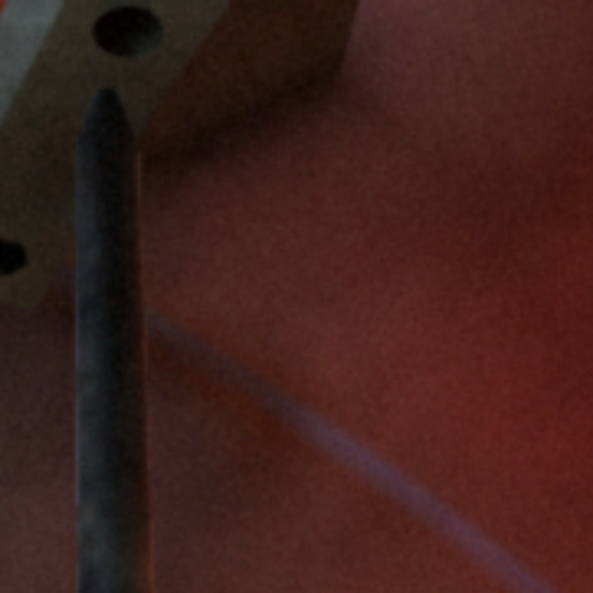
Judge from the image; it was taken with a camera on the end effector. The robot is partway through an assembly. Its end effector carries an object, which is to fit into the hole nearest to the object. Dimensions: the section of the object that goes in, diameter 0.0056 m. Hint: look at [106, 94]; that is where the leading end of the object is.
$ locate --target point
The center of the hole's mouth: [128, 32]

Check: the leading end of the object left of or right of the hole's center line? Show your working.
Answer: Leading end at [106, 94], hole at [128, 32]
Gap along the axis ≈ 3.2 mm
Pushed straight in, it lands at [106, 78]
Its miss has a component of 22.3 px left
Scale that way ≈ 11.11 px/mm
Offset = 22.3 / 11.11 = 2.0 mm
Final answer: left
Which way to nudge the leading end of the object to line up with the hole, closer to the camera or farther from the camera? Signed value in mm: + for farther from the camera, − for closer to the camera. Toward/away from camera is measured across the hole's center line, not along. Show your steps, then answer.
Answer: Leading end at [106, 94], hole at [128, 32]
Gap along the axis ≈ 3.2 mm
Pushed straight in, it lands at [106, 78]
Its miss has a component of 45.8 px farther from the camera
Scale that way ≈ 7.97 px/mm
Offset = 45.8 / 7.97 = 5.7 mm
Final answer: -5.7
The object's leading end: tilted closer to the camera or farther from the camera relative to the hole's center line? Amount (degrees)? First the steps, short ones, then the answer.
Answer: Leading end at [106, 94]
30 mm back along its center line: [105, 318]
If it were straight, that would be at [105, 287]
The difference has a component of 33.2 px farther from the camera
At about 8.31 px/mm, that's 33.2 / 8.31 = 4.0 mm
Its rear end leans asin(4.0 / 30) = 8° that way, so its leading end points closer to the camera
Final answer: 8° closer
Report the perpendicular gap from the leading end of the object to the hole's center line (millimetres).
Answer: 6.1
